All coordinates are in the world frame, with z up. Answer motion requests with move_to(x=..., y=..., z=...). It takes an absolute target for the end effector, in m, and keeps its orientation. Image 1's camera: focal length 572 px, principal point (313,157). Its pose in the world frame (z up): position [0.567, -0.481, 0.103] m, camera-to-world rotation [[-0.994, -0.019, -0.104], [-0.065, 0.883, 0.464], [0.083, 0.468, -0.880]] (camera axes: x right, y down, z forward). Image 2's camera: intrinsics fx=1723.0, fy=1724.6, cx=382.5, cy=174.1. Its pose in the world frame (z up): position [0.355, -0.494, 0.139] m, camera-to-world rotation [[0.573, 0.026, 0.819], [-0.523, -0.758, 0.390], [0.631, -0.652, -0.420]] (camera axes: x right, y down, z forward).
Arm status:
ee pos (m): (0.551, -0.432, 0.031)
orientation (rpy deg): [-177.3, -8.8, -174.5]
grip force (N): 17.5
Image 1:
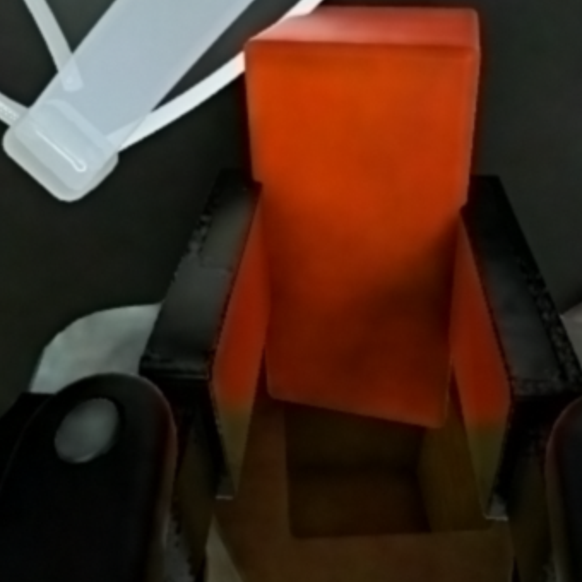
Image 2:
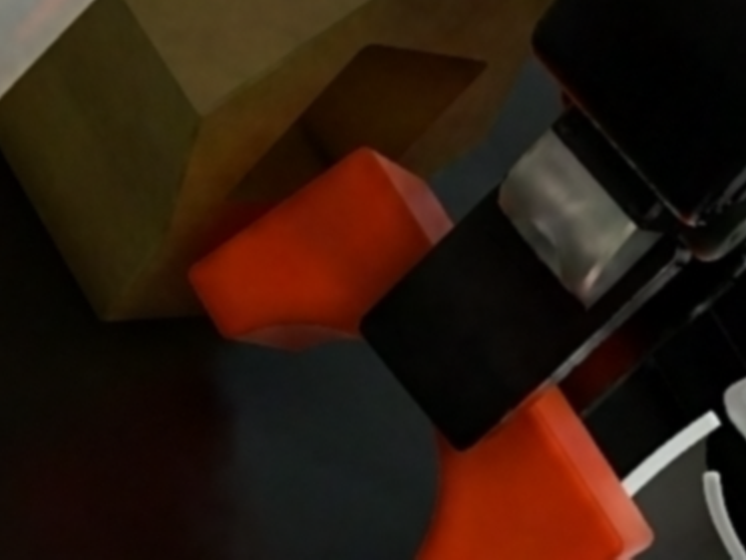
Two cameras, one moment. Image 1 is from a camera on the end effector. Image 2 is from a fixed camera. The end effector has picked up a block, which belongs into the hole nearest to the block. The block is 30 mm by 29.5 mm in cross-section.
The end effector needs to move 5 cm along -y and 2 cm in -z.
move_to(x=0.551, y=-0.482, z=0.011)
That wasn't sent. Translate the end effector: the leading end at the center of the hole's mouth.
move_to(x=0.552, y=-0.428, z=0.046)
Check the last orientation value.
[-177.3, -8.8, -174.5]
